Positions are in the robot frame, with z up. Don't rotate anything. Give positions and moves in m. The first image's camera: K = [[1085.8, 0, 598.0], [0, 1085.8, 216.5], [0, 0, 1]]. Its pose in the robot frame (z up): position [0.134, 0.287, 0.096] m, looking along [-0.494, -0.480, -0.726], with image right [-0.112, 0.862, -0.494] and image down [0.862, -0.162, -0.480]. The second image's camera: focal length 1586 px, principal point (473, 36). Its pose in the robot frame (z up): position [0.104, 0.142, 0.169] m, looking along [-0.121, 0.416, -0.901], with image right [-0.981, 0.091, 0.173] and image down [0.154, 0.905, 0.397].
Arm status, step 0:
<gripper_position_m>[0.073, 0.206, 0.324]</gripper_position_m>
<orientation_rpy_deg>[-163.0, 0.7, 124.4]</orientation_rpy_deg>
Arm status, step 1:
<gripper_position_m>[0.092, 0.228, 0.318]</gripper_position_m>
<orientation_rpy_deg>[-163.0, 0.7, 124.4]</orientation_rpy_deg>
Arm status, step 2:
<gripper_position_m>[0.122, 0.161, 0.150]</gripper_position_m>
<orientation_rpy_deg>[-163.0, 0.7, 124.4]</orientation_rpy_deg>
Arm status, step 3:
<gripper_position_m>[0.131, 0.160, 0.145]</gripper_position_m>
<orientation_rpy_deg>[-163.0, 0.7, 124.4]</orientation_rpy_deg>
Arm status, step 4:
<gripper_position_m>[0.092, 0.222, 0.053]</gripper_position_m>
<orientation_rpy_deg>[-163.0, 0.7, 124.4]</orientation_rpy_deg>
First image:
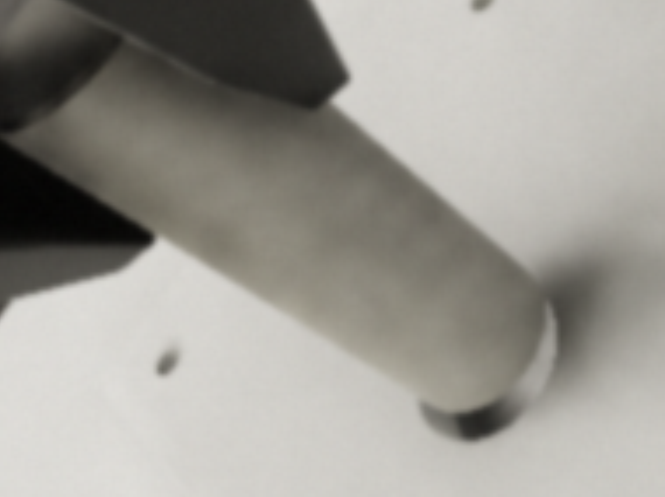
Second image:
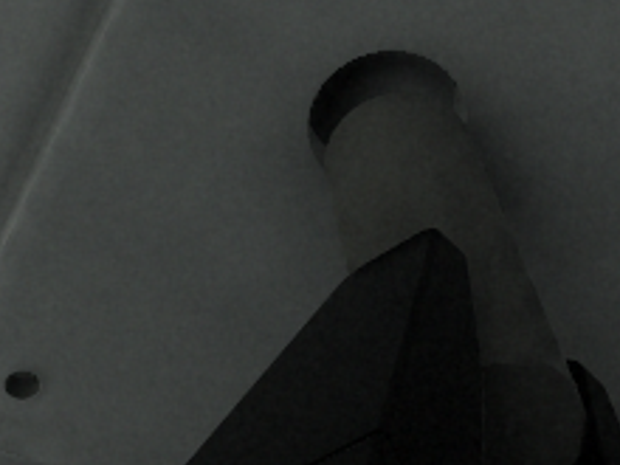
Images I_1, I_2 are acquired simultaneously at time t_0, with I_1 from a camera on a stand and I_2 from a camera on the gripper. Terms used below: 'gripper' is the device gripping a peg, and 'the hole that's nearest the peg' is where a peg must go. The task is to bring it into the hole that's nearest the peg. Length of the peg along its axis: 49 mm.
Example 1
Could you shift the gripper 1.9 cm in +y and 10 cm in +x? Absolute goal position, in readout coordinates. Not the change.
[0.192, 0.241, 0.053]
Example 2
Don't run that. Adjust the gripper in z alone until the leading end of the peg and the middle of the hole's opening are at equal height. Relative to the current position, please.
[0.000, 0.000, -0.004]
